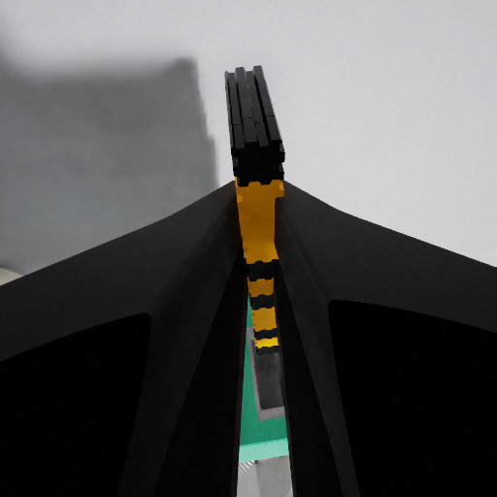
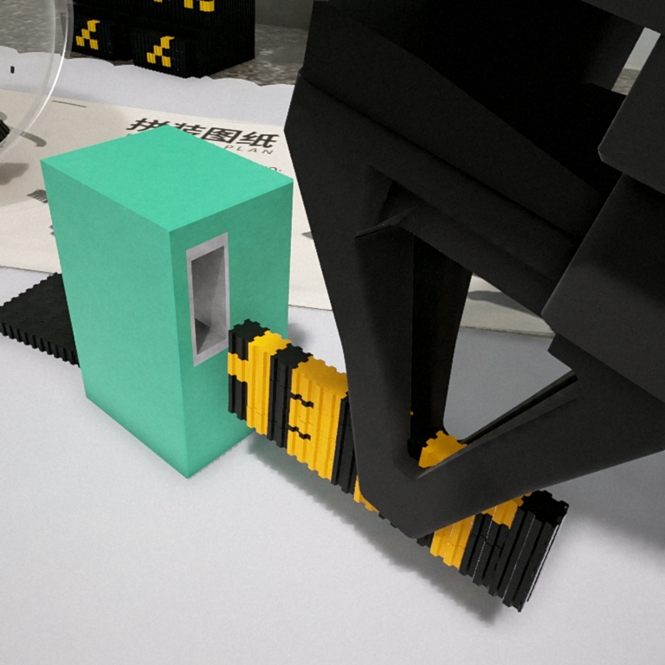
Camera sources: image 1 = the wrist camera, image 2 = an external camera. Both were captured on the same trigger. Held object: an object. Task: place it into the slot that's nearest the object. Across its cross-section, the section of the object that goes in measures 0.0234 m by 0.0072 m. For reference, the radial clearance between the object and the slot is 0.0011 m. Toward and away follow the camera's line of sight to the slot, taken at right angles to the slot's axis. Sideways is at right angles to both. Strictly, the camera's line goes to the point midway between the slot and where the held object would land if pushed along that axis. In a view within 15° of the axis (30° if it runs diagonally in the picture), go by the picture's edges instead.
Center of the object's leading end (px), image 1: (263, 321)
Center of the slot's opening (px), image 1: (268, 367)
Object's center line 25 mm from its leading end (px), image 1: (261, 283)
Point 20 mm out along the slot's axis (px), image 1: (266, 344)
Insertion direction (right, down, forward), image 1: [0.07, 0.63, 0.77]
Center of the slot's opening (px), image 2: (210, 302)
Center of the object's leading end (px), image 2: (236, 365)
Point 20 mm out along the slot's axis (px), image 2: (273, 340)
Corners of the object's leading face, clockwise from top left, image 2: (225, 329), (248, 317), (247, 397), (225, 410)
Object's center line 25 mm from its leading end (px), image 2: (318, 417)
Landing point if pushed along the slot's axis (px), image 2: (209, 347)
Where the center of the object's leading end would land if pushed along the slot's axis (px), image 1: (264, 332)

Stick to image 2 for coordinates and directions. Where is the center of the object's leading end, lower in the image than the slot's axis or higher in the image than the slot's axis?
Lower

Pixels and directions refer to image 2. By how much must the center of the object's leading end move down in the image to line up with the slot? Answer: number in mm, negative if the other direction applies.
-9.0

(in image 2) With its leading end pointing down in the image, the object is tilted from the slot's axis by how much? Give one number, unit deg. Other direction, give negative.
0

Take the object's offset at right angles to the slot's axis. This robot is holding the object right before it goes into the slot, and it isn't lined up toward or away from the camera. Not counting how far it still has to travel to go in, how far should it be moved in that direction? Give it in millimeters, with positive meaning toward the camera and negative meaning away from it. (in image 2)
+8.9 mm

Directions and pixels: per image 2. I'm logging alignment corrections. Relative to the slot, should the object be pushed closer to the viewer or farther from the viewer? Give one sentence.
It should be pushed closer to the viewer.

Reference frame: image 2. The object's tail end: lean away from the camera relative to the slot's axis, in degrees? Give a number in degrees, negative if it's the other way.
-1

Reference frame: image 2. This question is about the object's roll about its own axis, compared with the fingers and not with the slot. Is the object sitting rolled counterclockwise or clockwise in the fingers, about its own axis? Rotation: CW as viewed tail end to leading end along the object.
Counterclockwise

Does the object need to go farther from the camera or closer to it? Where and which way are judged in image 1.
Closer to the camera, by 12.6 mm.

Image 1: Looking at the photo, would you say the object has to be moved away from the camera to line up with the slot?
No
